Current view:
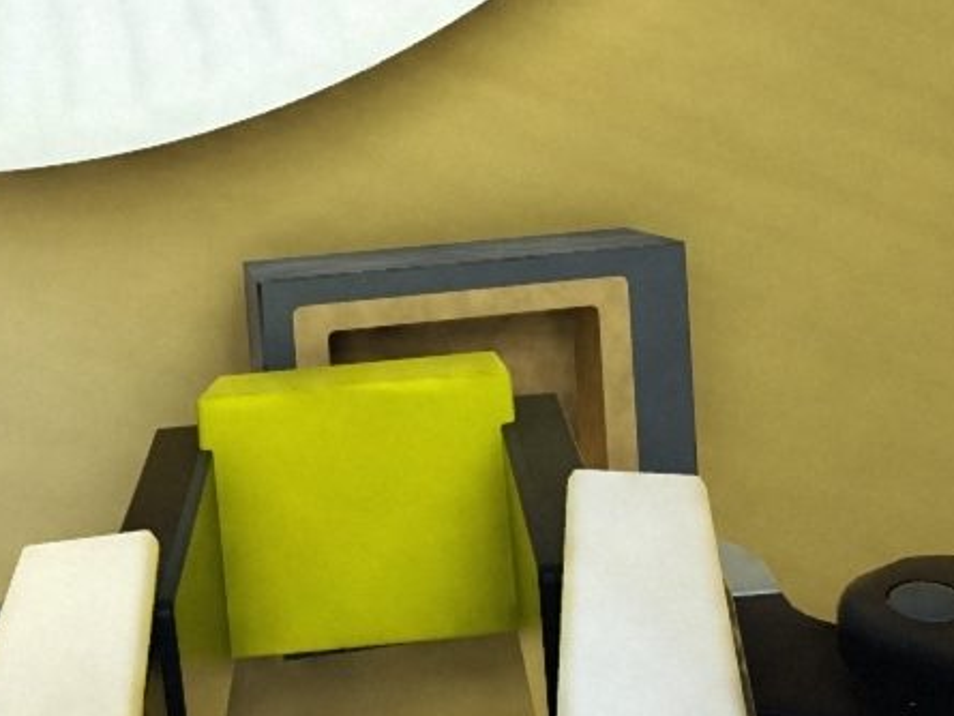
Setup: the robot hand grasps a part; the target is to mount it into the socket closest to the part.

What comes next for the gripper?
Tilt the part's rear end 10.5° right and 3.8° toward the bottom of the picture, pivoting on its leading end. Shift the part 13 mm right and 4 mm toward the top of the picture. Then push it straight in.

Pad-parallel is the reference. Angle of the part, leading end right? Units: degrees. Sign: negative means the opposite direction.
-0.3
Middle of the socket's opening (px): (472, 432)
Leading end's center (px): (367, 479)
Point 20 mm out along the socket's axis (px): (520, 477)
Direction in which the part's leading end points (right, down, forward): [0.00, 0.02, 1.00]
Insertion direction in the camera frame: [-0.18, -0.04, 0.98]
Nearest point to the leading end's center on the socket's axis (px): (481, 440)
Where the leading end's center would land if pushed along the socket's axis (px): (361, 470)
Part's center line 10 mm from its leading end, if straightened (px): (383, 505)
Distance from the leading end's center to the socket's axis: 14 mm
